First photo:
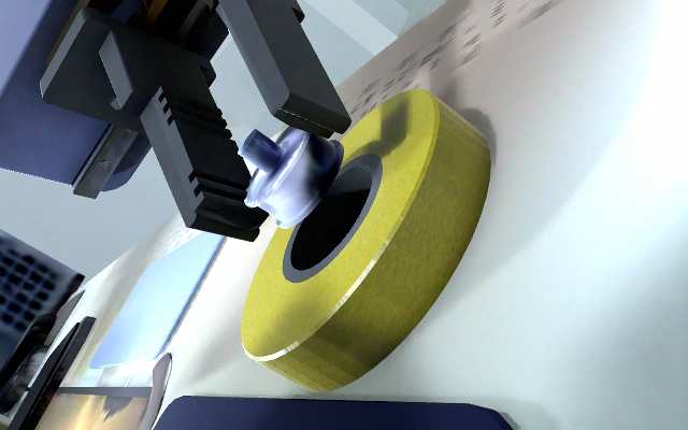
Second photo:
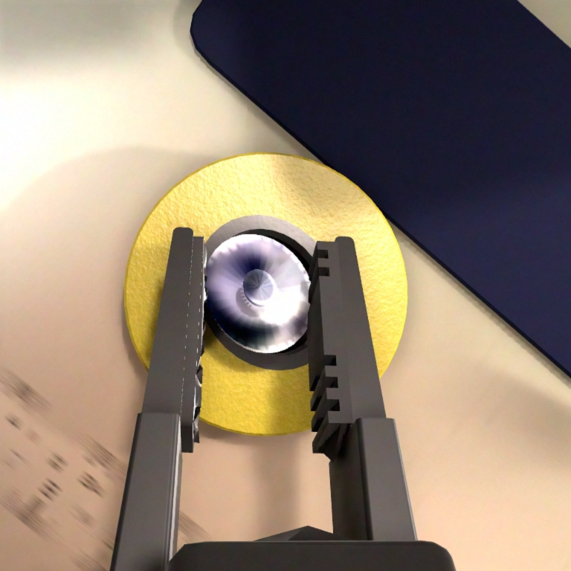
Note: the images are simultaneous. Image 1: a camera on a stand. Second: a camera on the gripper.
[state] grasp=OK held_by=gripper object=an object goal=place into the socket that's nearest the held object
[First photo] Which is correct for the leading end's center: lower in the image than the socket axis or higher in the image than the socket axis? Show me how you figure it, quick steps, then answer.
Leading end at (310, 185), socket at (329, 216)
Gap along the axis ≈ 7.1 mm
Pushed straight in, it lands at (337, 203)
Its miss has a component of 15.3 px toward the top of the picture
Scale that way ≈ 4.82 px/mm
Offset = 15.3 / 4.82 = 3.2 mm
Final answer: Higher
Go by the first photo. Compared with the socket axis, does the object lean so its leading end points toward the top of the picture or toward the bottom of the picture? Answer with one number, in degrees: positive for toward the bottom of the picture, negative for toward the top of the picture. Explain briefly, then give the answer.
Leading end at (310, 185)
10 mm back along its center line: (269, 158)
If it were straight, that would be at (270, 157)
The difference has a component of 0.5 px toward the bottom of the picture
At about 5.01 px/mm, that's 0.5 / 5.01 = 0.1 mm
Its back end leans asin(0.1 / 10) = 1° that way, so its leading end points toward the top of the picture
Final answer: -1
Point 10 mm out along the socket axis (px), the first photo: (290, 190)
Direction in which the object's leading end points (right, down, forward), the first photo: [0.78, 0.52, 0.34]
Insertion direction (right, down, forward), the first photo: [0.78, 0.53, 0.32]
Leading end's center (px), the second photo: (258, 298)
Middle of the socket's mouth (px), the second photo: (269, 292)
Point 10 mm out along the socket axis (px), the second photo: (272, 290)
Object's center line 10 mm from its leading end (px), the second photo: (261, 295)
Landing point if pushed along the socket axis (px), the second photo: (257, 299)
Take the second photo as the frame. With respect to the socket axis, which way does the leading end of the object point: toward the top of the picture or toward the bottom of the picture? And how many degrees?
1° down
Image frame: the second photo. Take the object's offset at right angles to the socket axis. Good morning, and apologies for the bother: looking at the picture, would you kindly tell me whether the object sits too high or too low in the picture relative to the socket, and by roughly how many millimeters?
Too low, by 1.6 mm
